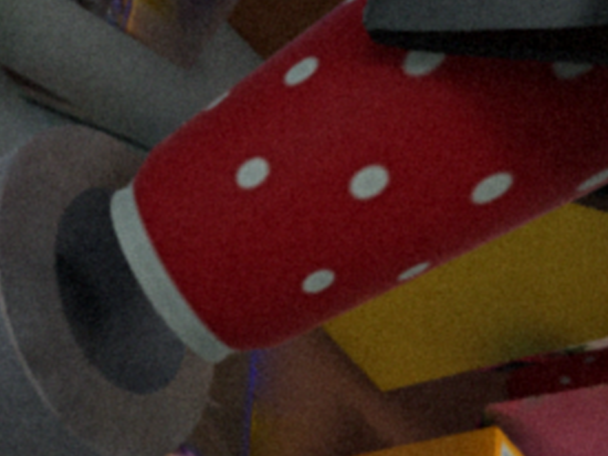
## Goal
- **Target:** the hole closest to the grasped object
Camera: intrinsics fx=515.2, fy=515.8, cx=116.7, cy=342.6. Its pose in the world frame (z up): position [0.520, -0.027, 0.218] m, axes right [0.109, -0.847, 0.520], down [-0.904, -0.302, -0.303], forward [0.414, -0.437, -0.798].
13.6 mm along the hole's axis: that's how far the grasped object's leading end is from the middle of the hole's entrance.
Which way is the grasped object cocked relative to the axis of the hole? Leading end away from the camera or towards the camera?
towards

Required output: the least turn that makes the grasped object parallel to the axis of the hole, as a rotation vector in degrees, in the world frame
[-1, -17, -6]

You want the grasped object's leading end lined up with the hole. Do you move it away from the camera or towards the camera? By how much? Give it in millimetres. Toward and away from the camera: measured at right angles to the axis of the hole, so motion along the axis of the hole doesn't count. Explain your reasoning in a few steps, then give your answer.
Leading end at (173, 274), hole at (131, 289)
Gap along the axis ≈ 13.6 mm
Pushed straight in, it lands at (132, 287)
Its miss has a component of 1.8 px away from the camera
Scale that way ≈ 2.04 px/mm
Offset = 1.8 / 2.04 = 0.9 mm
Answer: 0.9 mm towards

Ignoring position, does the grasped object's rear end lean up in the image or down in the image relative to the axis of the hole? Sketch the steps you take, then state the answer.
Leading end at (173, 274)
50 mm back along its center line: (358, 159)
If it were straight, that would be at (376, 208)
The difference has a component of 55.1 px up in the image
At about 4.74 px/mm, that's 55.1 / 4.74 = 11.6 mm
Its rear end leans asin(11.6 / 50) = 13° that way, so its leading end points down in the image
Answer: up

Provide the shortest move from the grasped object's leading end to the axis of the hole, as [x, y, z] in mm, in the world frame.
[-0.9, 0.4, 0.1]
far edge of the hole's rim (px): (180, 273)
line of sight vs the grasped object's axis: 73°
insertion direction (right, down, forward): [-0.77, 0.19, 0.61]
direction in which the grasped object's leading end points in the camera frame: [-0.78, 0.45, 0.44]
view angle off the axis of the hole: 55°
